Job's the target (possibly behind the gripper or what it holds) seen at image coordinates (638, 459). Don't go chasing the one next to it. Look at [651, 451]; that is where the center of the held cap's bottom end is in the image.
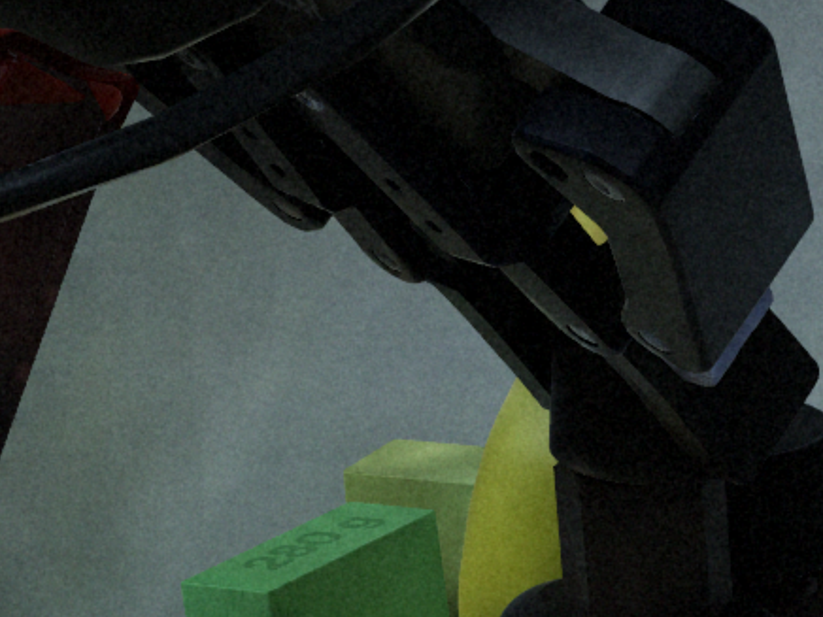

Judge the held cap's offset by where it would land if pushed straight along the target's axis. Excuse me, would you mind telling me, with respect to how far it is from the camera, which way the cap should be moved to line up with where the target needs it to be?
Farther from the camera
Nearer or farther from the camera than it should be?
nearer
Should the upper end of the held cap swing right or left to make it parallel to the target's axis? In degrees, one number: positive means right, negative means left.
-6
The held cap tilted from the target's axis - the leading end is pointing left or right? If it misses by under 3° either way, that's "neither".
Left
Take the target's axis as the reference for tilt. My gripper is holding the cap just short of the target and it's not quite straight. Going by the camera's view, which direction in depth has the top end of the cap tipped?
Toward the camera
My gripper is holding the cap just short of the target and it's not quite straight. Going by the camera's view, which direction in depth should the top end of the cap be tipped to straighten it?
Away from the camera
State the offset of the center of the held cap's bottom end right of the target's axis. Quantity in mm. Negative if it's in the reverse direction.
2.0
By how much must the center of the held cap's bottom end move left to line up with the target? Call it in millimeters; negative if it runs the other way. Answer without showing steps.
2.0
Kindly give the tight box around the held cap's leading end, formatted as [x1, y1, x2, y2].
[548, 418, 753, 487]
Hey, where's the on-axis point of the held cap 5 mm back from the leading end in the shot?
[652, 420]
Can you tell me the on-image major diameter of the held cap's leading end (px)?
205 px
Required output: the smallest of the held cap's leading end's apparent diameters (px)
69 px
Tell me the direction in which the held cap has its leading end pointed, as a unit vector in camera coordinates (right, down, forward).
[-0.04, 0.94, 0.33]
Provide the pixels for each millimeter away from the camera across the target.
2.1
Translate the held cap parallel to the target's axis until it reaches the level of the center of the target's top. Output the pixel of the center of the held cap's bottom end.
[652, 465]
